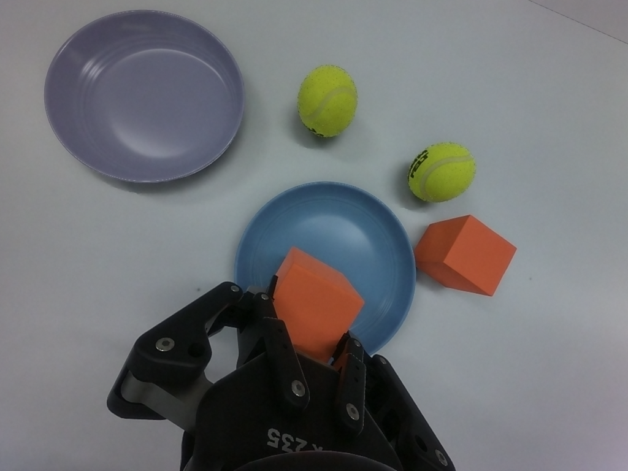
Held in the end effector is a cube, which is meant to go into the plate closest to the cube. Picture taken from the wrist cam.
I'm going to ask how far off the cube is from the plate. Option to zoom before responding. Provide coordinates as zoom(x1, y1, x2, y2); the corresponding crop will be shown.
zoom(80, 81, 470, 471)
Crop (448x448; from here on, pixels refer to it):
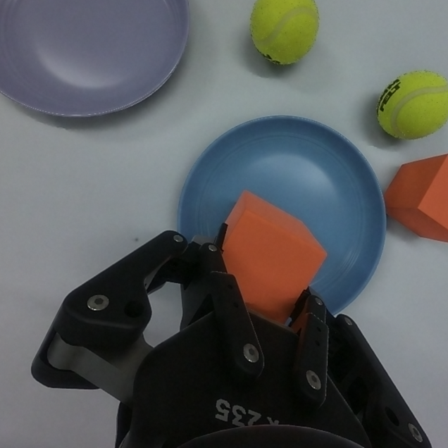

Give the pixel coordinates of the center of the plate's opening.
(286, 218)

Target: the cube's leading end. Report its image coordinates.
(256, 236)

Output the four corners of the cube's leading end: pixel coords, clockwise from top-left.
(244, 188), (302, 221), (267, 280), (208, 250)

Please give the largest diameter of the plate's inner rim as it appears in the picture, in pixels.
209 px

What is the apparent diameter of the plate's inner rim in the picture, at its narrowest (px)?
203 px

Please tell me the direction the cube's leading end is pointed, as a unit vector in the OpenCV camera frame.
[-0.12, -0.12, 0.99]

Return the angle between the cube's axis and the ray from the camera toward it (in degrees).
21.6°

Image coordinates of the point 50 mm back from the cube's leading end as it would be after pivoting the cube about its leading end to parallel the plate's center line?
(259, 248)

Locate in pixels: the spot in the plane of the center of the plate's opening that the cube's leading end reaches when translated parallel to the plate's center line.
(255, 234)

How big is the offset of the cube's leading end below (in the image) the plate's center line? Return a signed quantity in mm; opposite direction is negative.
14.4

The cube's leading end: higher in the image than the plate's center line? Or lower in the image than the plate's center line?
Lower

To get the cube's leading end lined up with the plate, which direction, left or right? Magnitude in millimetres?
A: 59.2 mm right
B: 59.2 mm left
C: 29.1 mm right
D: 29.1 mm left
C

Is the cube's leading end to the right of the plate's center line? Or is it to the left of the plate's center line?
Left

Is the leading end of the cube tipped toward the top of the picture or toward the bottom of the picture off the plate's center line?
Up

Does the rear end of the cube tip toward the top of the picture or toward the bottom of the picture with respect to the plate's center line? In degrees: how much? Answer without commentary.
Down, 12.1°
